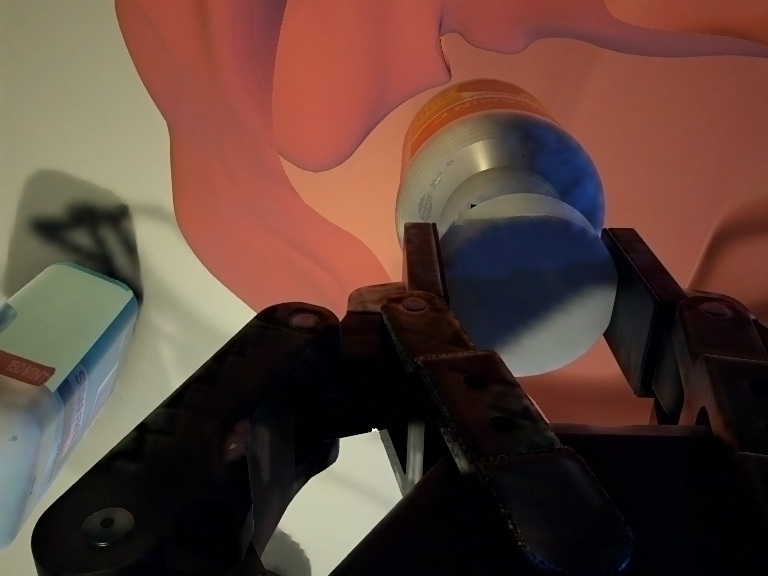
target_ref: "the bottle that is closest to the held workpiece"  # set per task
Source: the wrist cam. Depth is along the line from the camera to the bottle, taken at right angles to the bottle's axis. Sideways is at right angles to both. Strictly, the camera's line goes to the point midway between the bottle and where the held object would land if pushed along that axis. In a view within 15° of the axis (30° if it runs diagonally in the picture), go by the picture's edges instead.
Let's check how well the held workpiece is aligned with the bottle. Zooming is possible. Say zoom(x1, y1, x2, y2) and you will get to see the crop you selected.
zoom(370, 110, 640, 380)
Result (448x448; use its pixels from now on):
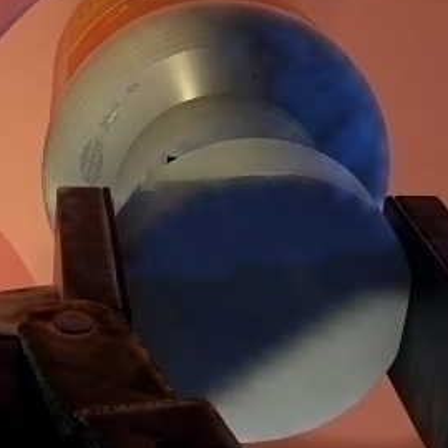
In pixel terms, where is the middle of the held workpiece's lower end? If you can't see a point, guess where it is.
(242,274)
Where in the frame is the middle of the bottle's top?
(231,232)
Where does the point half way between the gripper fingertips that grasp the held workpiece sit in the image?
(237,254)
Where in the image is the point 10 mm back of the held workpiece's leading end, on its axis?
(255,309)
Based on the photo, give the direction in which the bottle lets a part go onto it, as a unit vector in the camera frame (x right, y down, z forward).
[0.04, -0.40, 0.91]
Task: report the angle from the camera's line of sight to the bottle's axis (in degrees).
22°
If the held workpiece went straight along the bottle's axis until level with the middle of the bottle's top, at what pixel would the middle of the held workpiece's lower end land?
(232,244)
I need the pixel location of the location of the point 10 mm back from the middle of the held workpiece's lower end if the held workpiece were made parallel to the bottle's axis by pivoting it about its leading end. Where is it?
(252,304)
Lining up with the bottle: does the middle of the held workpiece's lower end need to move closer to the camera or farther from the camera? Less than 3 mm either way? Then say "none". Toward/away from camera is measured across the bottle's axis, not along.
none
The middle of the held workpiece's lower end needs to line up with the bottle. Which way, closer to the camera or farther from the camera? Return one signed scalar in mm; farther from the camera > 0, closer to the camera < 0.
-1.9
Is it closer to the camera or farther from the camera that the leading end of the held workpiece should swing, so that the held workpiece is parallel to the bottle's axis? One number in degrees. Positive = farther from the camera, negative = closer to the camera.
5
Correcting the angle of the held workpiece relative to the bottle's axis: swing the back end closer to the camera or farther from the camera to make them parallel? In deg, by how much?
closer, 5°
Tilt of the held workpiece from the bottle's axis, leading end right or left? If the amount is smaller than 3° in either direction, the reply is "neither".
neither
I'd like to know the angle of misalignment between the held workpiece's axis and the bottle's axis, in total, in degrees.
5°
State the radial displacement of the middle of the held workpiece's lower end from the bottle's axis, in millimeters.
2.0 mm
